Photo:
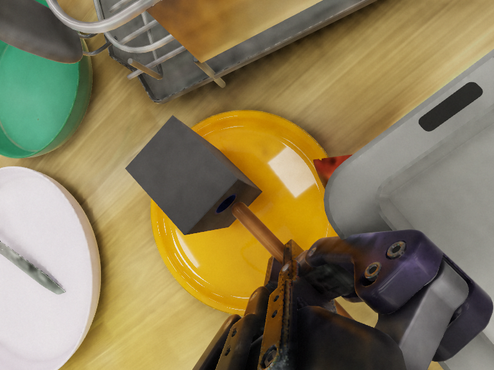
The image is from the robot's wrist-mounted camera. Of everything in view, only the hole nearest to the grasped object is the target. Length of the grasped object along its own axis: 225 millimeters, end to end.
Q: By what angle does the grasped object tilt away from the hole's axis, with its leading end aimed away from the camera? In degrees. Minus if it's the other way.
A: -8
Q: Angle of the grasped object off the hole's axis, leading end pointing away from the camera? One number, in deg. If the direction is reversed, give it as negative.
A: -8
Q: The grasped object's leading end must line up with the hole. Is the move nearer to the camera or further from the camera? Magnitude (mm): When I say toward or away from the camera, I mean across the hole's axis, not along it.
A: Hard to tell from this view: somewhere between 7.0 mm nearer and 5.0 mm further. I'd look again from closer, or from another side.
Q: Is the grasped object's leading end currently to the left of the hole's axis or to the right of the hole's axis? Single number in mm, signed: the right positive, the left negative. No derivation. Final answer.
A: +3.5
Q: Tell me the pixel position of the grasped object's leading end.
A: (233, 204)
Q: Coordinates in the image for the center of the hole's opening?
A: (226, 204)
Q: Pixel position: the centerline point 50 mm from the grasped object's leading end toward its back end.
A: (288, 260)
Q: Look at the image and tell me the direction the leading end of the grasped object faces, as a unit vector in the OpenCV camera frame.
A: [-0.70, -0.71, 0.10]
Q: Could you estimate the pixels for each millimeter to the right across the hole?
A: 1.6
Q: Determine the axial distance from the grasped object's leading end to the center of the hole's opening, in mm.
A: 2.4 mm
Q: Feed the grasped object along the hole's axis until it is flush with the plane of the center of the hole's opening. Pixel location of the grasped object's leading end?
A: (231, 201)
